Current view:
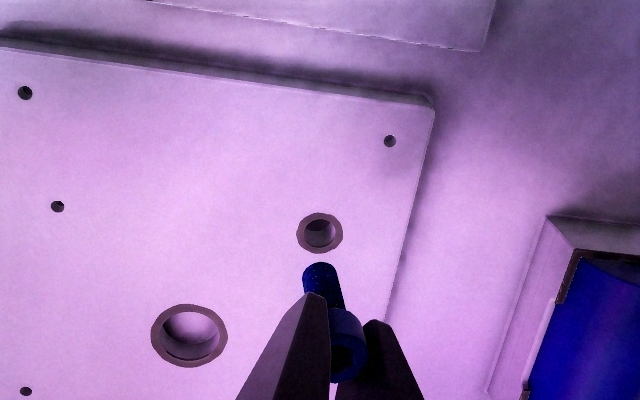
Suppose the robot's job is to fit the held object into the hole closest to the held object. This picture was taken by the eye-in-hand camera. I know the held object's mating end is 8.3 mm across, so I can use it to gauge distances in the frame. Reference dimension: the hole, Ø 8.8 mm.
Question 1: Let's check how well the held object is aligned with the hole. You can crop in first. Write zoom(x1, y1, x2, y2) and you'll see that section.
zoom(160, 110, 410, 360)
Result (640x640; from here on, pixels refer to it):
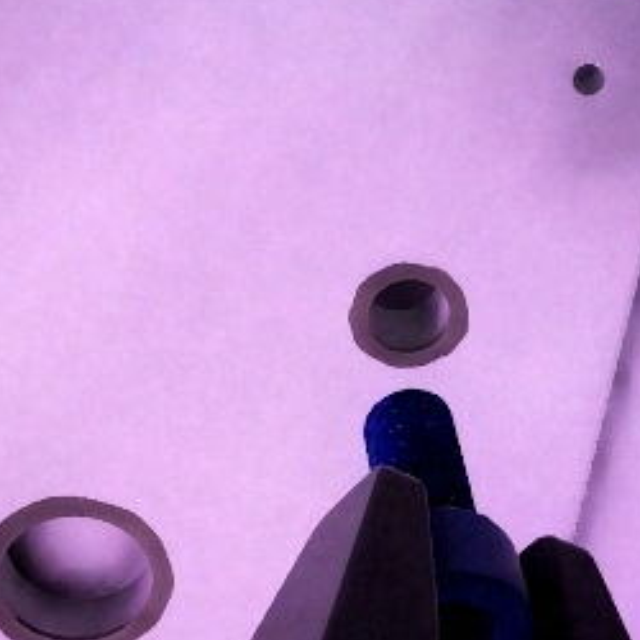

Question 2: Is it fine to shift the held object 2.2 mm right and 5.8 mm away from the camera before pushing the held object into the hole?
Not yet. Tilt the held object's rear end 3.3° towards the camera, pivoting on its leading end. Then make that move, and slide it straight in.

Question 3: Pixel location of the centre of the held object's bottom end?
(407, 422)

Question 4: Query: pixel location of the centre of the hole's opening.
(408, 316)

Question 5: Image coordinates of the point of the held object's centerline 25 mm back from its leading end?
(441, 606)

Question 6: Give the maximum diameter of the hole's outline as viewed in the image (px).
82 px

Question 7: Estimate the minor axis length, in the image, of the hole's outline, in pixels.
72 px

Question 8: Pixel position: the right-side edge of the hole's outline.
(449, 307)

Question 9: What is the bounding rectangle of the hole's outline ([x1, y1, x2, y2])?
[367, 279, 449, 352]

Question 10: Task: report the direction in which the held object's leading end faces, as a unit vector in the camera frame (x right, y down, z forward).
[-0.11, -0.47, 0.88]

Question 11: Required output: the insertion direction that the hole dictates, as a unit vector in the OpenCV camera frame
[-0.10, -0.42, 0.90]

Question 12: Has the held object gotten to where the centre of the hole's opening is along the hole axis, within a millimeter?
no

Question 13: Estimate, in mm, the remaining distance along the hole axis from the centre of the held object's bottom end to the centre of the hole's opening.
30.4 mm

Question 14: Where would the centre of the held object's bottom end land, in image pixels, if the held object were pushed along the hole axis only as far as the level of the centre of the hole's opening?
(378, 273)
